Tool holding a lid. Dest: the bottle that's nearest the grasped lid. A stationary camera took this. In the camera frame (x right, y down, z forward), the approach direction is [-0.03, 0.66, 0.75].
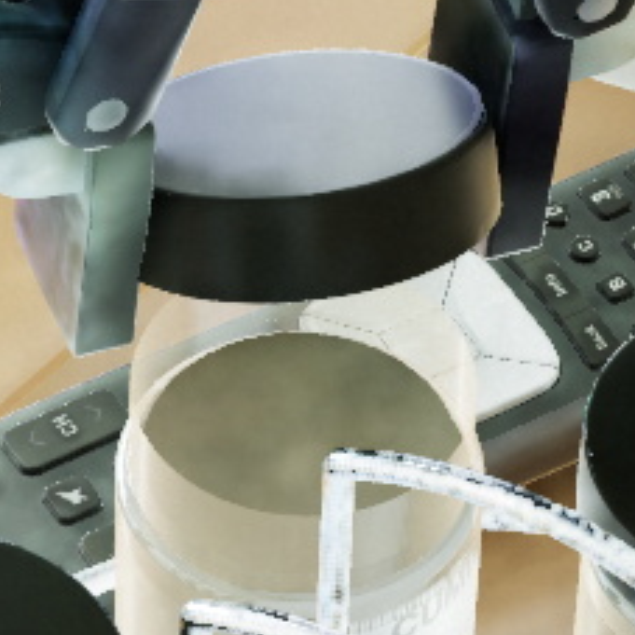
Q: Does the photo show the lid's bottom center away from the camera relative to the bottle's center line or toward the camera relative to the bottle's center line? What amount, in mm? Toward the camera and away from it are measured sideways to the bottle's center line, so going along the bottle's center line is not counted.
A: 12 mm away
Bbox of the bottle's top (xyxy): [140, 331, 461, 574]
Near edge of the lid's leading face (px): [288, 304]
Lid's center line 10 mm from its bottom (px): [294, 141]
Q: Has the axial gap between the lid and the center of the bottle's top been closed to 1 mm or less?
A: No
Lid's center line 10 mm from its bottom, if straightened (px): [305, 161]
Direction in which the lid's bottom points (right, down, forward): [0.09, 0.90, 0.43]
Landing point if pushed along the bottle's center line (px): [297, 369]
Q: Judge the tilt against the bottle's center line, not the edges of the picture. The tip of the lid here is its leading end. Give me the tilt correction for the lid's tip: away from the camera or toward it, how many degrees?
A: Away from the camera, 23°
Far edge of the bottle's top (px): [305, 330]
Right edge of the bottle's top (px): [462, 456]
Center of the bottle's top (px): [300, 450]
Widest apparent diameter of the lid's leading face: 397 px
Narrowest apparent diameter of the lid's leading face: 156 px
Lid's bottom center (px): [303, 222]
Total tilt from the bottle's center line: 25°
